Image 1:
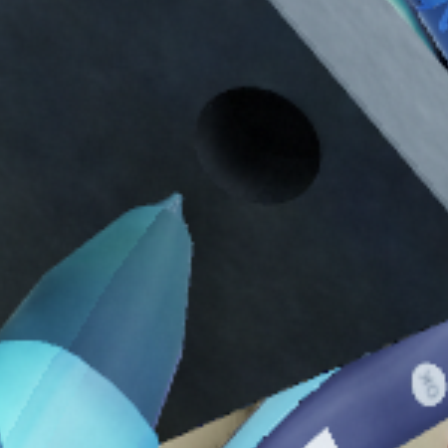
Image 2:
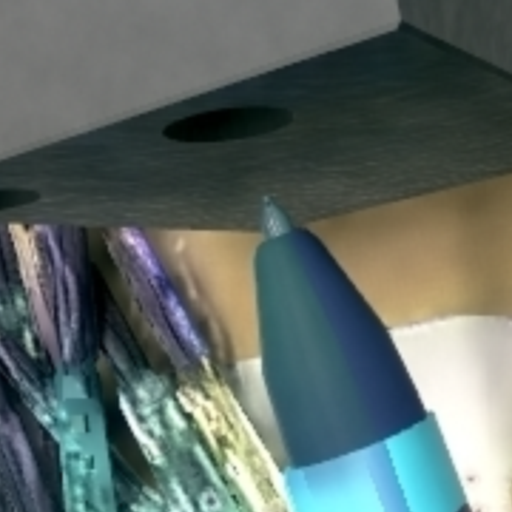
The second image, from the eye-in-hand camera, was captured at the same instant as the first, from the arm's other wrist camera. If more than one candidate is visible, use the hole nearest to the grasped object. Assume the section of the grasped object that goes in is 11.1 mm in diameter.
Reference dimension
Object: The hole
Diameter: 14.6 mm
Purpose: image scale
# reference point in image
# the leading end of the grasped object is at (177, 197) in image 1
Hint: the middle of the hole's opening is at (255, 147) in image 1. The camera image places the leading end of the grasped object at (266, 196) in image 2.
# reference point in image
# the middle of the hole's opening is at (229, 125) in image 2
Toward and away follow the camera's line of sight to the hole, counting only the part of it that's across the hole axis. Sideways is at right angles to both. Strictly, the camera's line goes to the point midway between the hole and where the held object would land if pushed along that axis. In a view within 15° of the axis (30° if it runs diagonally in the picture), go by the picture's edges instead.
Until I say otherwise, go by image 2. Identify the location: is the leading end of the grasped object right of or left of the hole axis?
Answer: Right
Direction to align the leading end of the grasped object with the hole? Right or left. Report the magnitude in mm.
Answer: Left, 3 mm
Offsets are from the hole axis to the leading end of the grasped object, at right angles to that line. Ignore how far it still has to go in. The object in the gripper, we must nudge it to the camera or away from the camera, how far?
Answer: To the camera, 7 mm.
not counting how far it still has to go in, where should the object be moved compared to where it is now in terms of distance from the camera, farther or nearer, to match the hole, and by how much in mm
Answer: nearer, 7 mm
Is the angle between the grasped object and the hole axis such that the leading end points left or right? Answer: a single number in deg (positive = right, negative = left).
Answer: -10
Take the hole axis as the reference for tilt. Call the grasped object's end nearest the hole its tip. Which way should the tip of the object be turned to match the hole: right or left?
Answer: Right
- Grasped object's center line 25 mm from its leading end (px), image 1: (81, 358)
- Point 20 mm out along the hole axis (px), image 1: (182, 241)
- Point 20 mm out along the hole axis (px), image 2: (262, 302)
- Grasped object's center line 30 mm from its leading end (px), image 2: (351, 431)
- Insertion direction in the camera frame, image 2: [-0.17, -0.98, -0.08]
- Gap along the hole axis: 7 mm
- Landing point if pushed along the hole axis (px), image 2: (254, 135)
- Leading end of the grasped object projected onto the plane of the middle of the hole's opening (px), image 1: (203, 166)
